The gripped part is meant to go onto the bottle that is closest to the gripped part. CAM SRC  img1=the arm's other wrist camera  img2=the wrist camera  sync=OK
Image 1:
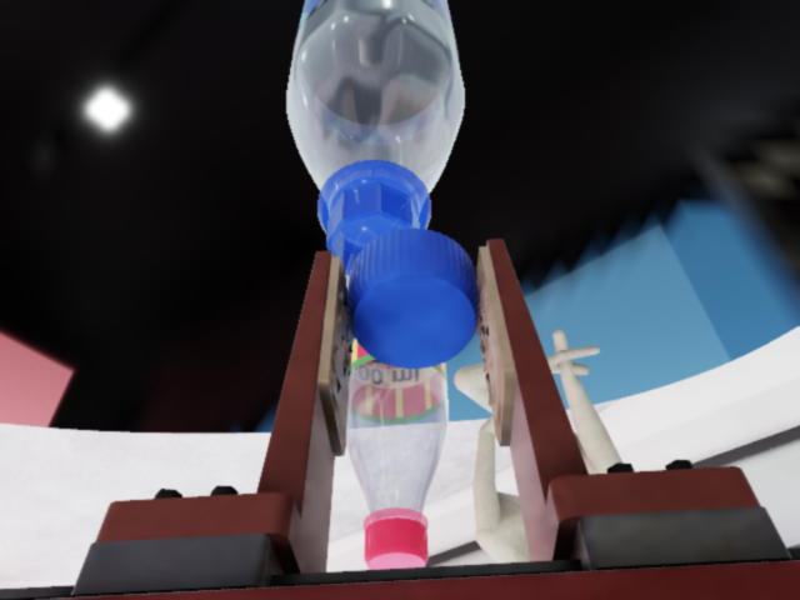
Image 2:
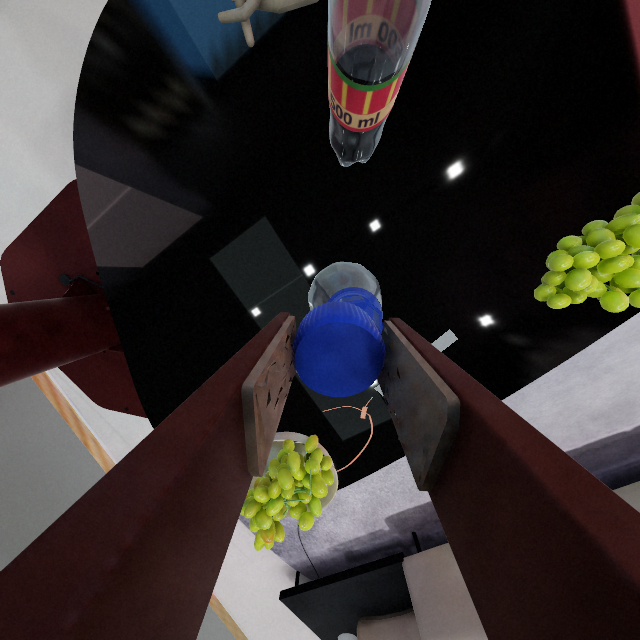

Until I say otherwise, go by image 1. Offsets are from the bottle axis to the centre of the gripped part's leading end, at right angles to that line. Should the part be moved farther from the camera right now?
Yes
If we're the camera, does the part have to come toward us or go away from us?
away from us
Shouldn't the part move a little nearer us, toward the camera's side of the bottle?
No
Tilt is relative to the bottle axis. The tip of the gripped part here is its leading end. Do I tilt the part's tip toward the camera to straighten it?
Yes.
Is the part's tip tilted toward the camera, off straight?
No.
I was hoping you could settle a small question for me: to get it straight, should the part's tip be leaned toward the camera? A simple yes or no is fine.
Yes
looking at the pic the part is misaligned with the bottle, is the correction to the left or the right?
to the left
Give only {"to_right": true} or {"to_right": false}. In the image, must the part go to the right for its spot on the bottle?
{"to_right": false}
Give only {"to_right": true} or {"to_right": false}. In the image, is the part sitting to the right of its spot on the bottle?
{"to_right": true}
